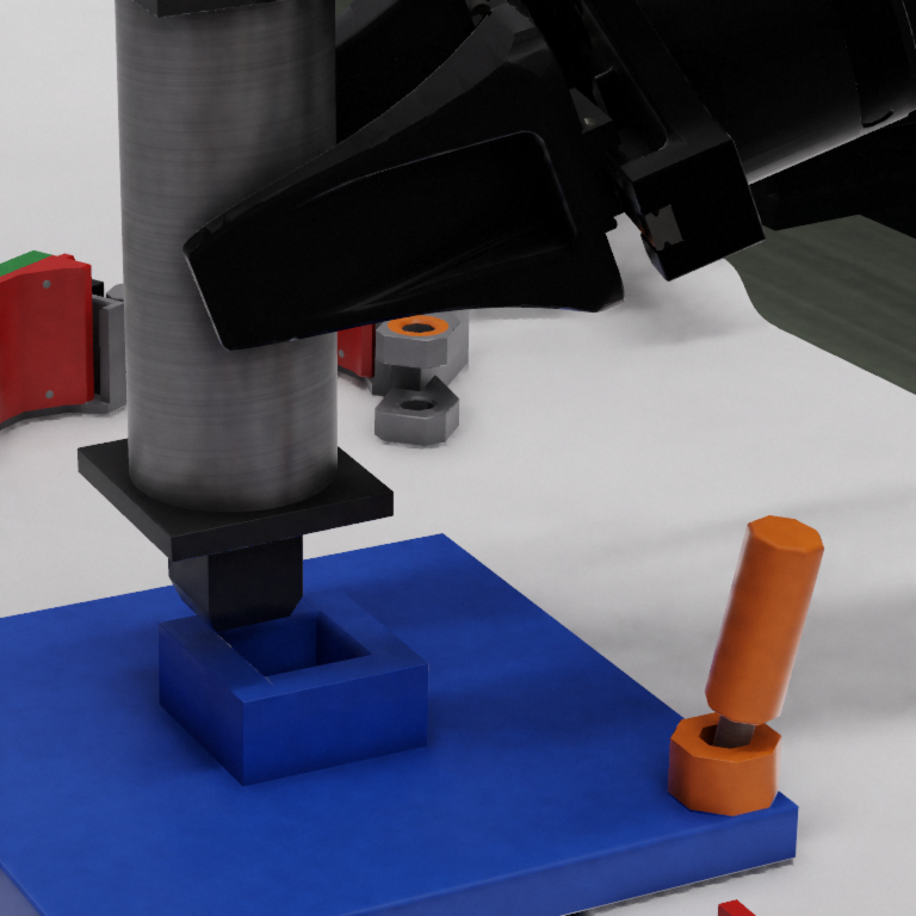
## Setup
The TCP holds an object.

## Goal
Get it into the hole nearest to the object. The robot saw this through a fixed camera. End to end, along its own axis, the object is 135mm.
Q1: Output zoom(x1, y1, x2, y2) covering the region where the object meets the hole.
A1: zoom(0, 270, 550, 820)
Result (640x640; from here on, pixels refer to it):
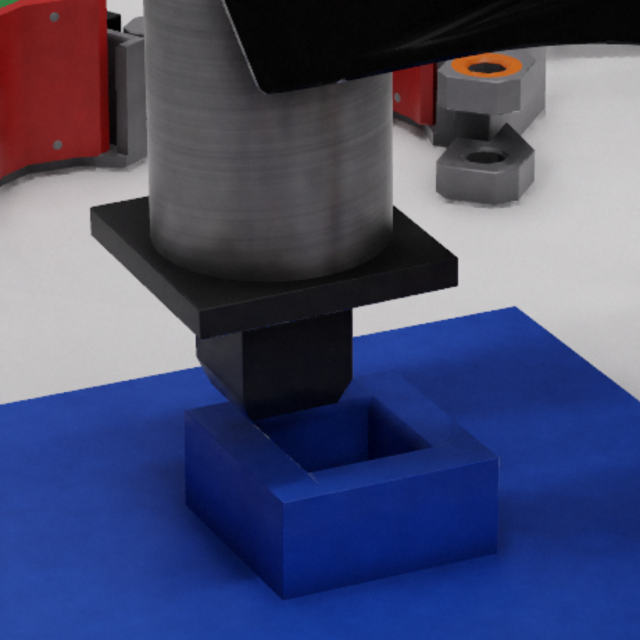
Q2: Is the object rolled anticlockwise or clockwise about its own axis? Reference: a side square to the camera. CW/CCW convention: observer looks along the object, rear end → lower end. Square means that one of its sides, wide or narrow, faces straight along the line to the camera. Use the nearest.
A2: Anticlockwise
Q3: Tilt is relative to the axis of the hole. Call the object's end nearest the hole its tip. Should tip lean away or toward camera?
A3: toward
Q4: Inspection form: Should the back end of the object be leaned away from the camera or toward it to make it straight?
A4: The back end should be leaned 2° away from the camera.
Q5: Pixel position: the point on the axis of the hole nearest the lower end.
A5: (340, 392)
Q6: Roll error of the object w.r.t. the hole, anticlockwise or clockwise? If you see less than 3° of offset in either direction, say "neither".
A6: neither
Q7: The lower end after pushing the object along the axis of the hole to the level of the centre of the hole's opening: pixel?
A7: (274, 435)
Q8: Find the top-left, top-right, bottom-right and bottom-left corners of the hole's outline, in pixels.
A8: (251, 420), (370, 395), (430, 446), (309, 471)
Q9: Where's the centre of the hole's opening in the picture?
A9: (340, 433)
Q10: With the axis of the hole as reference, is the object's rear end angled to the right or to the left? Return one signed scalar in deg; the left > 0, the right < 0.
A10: 1
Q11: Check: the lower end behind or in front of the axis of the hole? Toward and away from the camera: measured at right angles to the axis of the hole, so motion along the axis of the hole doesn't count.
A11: In front
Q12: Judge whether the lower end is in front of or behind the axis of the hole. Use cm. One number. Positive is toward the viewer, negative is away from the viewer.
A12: 0.09
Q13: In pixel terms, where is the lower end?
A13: (274, 394)
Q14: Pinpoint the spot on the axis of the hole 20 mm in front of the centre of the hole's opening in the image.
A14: (340, 324)
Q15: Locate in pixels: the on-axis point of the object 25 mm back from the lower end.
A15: (272, 258)
